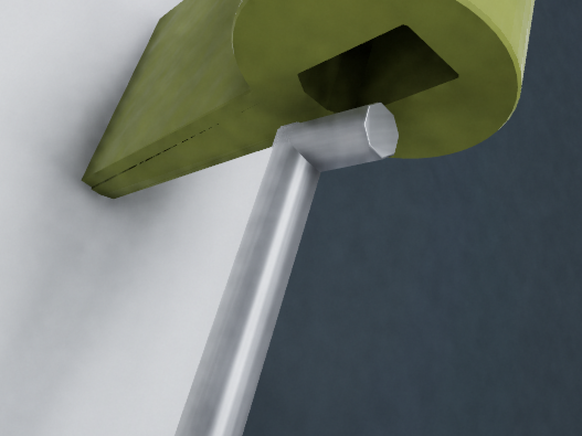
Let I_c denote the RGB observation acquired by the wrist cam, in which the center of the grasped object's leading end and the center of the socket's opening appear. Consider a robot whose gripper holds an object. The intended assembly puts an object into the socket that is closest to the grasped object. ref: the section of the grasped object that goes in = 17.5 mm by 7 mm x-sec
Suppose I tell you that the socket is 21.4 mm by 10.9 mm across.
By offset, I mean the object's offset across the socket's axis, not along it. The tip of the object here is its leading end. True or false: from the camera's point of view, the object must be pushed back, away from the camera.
False

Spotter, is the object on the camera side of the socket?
No

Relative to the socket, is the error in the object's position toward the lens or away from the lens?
Away from the lens

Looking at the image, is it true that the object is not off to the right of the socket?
Yes

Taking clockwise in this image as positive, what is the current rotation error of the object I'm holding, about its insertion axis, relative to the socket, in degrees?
+7°
